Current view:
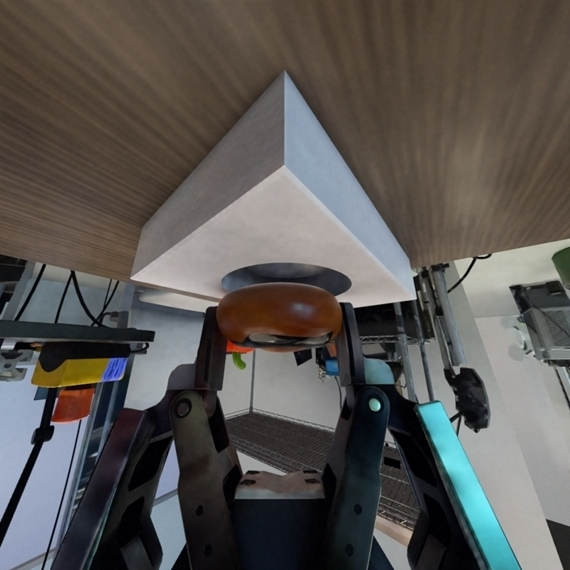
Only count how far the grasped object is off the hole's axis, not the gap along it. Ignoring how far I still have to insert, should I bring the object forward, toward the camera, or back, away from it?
I should bring it forward.

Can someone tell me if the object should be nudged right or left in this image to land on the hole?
It should be nudged right.

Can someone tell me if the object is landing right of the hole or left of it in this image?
It's landing left of it.

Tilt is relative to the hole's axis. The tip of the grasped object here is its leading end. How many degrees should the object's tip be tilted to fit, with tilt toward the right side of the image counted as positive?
2°
